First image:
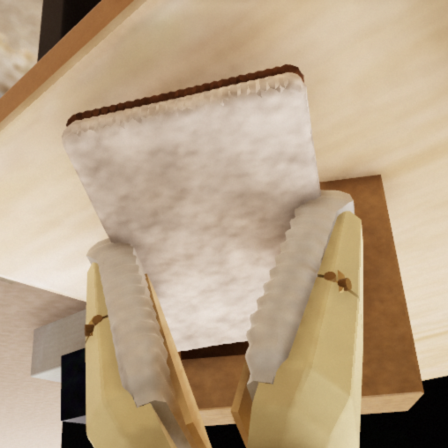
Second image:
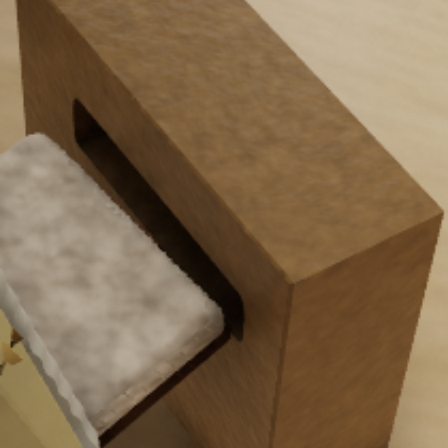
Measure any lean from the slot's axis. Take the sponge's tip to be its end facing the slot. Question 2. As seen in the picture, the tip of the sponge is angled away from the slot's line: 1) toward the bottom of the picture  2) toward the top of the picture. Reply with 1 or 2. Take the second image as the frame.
2
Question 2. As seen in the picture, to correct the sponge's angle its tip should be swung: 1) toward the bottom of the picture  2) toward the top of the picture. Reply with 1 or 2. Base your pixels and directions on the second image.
1
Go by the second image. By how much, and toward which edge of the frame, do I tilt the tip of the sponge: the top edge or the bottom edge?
17° toward the bottom edge
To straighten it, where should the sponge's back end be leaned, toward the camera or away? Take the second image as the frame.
It should be leaned toward the camera.
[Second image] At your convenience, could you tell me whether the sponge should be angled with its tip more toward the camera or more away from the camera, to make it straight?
Away
